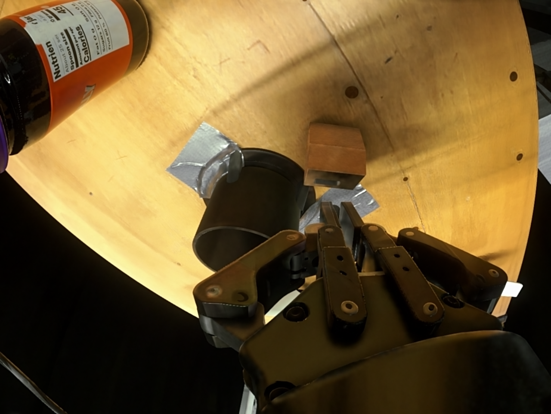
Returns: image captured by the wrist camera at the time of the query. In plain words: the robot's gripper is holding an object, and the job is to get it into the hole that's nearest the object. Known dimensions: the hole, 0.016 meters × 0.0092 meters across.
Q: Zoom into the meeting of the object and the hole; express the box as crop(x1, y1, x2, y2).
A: crop(290, 140, 390, 240)
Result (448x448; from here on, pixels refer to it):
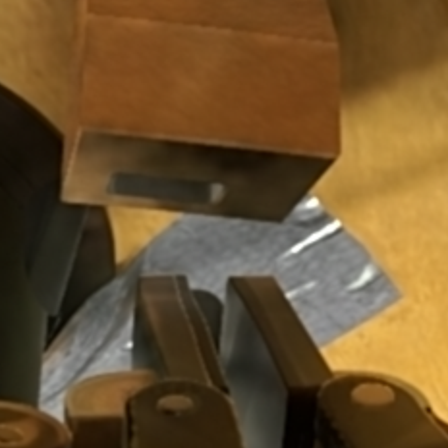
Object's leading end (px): [192, 291]
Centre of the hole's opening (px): [166, 189]
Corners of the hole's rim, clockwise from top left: [118, 173], [225, 184], [212, 204], [110, 193]
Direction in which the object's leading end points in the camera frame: [0.01, -0.96, 0.27]
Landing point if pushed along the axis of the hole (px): [196, 202]
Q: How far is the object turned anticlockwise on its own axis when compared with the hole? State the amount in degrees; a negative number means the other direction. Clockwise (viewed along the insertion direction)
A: -9
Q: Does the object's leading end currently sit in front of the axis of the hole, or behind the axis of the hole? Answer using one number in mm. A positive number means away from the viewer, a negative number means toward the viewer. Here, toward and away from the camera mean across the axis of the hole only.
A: +5.7
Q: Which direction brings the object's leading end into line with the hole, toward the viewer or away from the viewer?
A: Toward
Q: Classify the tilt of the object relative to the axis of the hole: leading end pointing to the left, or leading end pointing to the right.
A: Left
